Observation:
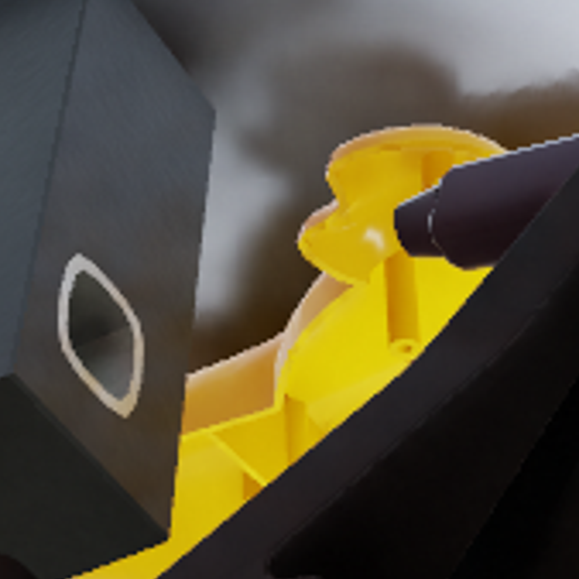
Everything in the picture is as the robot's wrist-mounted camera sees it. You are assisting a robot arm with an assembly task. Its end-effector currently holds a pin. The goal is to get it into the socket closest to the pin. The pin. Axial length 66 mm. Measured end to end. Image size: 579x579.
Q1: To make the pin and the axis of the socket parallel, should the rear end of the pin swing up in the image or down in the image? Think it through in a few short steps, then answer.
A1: Leading end at (408, 231)
10 mm back along its center line: (501, 209)
If it were straight, that would be at (503, 191)
The difference has a component of 15.5 px down in the image
At about 10.9 px/mm, that's 15.5 / 10.9 = 1.4 mm
Its rear end leans asin(1.4 / 10) = 8° that way, so its leading end points up in the image
So: Up

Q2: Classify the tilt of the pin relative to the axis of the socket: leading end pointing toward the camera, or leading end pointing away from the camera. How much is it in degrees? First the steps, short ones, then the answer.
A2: If it were straight, the pin would be seen about 72° from end-on
It's seen about 61° from end-on
Its rear end leans 72 - 61 = 11° toward the camera, so its leading end points away from the camera
So: Away, 11 deg

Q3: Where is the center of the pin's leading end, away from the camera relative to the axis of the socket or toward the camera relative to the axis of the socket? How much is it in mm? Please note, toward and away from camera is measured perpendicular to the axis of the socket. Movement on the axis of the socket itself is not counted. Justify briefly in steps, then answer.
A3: Leading end at (408, 231), socket at (101, 334)
Gap along the axis ≈ 35.5 mm
Pushed straight in, it lands at (95, 362)
Its miss has a component of 17.0 px toward the camera
Scale that way ≈ 4.65 px/mm
Offset = 17.0 / 4.65 = 3.7 mm
So: Toward, 3.7 mm

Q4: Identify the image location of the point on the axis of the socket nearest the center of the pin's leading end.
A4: (409, 203)
